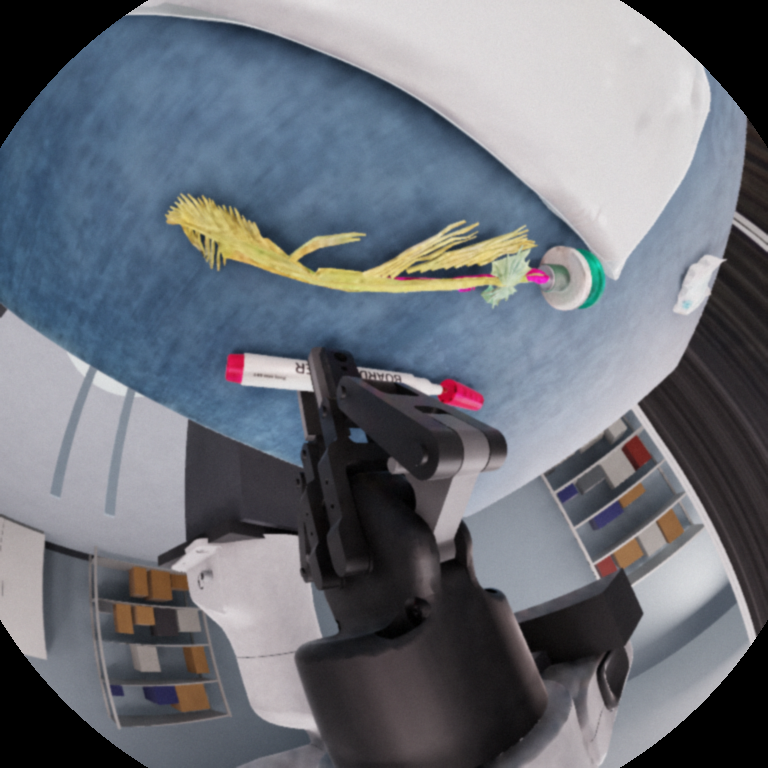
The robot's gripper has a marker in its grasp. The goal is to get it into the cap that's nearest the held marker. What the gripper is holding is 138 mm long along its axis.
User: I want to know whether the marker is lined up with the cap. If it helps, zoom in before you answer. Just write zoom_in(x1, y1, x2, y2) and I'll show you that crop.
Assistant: zoom_in(380, 340, 480, 440)
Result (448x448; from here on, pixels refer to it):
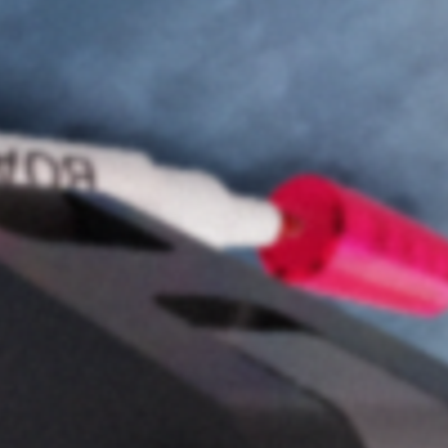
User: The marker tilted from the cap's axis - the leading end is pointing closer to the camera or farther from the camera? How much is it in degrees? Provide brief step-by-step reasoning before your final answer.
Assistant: Leading end at (301, 227)
20 mm back along its center line: (197, 216)
If it were straight, that would be at (216, 196)
The difference has a component of 13.2 px farther from the camera
At about 5.19 px/mm, that's 13.2 / 5.19 = 2.5 mm
Its rear end leans asin(2.5 / 20) = 7° that way, so its leading end points closer to the camera
=> Closer, 7 degrees
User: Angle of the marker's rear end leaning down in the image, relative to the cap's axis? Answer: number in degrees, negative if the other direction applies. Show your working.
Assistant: Leading end at (301, 227)
20 mm back along its center line: (197, 216)
If it were straight, that would be at (216, 196)
The difference has a component of 24.9 px down in the image
At about 7.11 px/mm, that's 24.9 / 7.11 = 3.5 mm
Its rear end leans asin(3.5 / 20) = 10° that way, so its leading end points up in the image
=> 10
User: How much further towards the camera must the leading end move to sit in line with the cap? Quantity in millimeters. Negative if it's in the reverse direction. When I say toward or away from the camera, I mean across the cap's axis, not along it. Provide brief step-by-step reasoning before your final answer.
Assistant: Leading end at (301, 227), cap at (298, 228)
Gap along the axis ≈ 0.3 mm
Pushed straight in, it lands at (302, 227)
Its miss has a component of 2.8 px closer to the camera
Scale that way ≈ 5.13 px/mm
Offset = 2.8 / 5.13 = 0.5 mm
=> -0.5
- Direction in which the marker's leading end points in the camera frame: [0.85, 0.09, 0.51]
